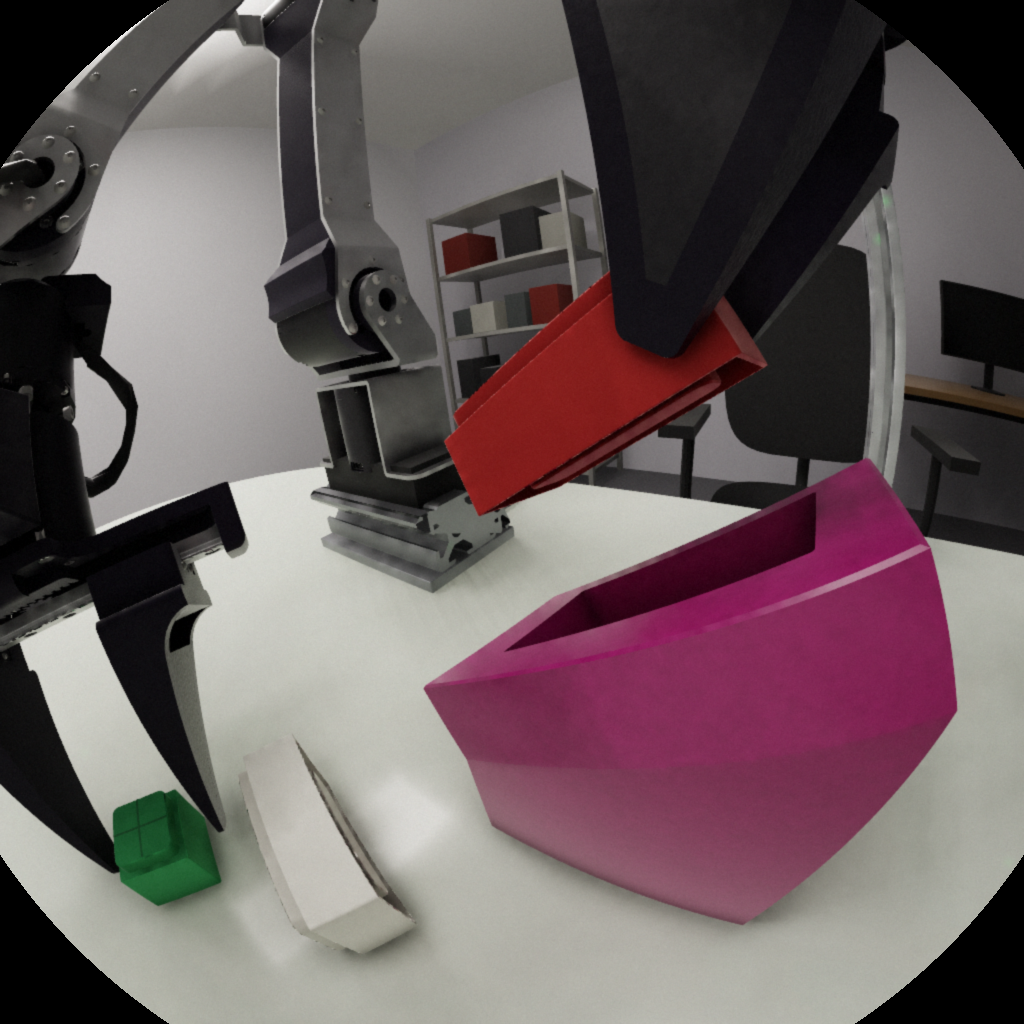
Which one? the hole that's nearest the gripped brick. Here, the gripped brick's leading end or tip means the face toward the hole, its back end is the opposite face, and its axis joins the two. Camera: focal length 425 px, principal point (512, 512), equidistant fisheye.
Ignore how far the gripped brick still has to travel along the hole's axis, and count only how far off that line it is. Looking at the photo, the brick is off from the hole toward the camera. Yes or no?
No

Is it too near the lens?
No

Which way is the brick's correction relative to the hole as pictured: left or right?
Left

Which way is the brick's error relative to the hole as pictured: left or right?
Right

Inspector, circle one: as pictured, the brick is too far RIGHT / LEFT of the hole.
Right

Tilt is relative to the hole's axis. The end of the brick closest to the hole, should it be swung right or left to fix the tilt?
It should be swung right.
